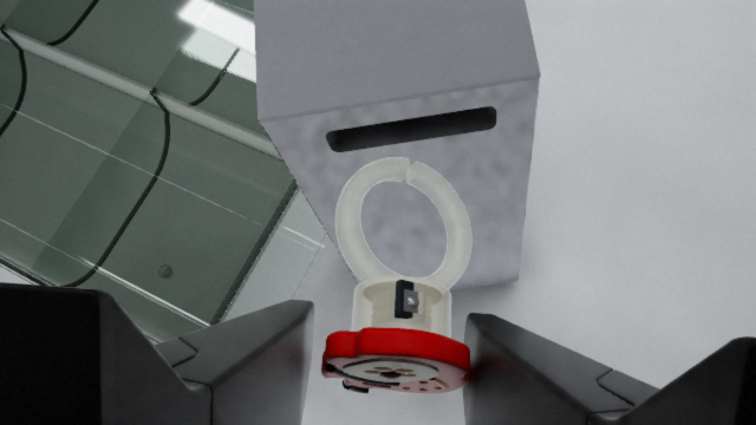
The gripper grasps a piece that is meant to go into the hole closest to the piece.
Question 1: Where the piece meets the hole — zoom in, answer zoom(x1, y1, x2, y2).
zoom(190, 25, 590, 425)
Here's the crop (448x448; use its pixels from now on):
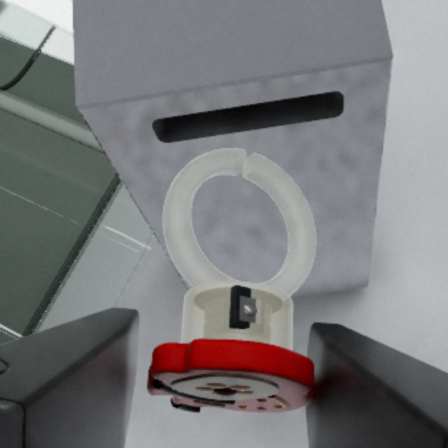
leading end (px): x=245, y=154
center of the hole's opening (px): x=248, y=118
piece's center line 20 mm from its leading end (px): x=239, y=287
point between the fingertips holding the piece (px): x=214, y=354
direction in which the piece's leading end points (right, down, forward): [0.06, -0.91, 0.40]
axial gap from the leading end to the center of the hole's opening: 2.5 mm
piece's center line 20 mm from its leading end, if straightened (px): x=261, y=287
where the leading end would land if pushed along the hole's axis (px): x=243, y=138
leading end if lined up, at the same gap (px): x=250, y=134

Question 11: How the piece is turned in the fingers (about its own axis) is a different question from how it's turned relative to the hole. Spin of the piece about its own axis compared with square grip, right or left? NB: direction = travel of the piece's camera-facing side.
right

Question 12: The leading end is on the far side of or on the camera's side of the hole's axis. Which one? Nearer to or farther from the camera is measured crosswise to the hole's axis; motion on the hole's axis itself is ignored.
far side

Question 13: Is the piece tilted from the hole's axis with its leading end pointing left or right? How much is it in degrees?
9° right

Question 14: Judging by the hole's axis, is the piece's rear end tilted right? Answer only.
no

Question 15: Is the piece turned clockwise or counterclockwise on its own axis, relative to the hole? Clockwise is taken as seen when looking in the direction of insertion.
clockwise

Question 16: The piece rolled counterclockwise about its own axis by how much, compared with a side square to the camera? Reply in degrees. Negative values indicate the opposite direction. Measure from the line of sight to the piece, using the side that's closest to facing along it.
-28

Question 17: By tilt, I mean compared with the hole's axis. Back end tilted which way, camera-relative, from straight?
Toward the camera.

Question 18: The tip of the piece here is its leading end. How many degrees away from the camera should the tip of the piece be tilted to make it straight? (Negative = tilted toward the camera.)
-2°
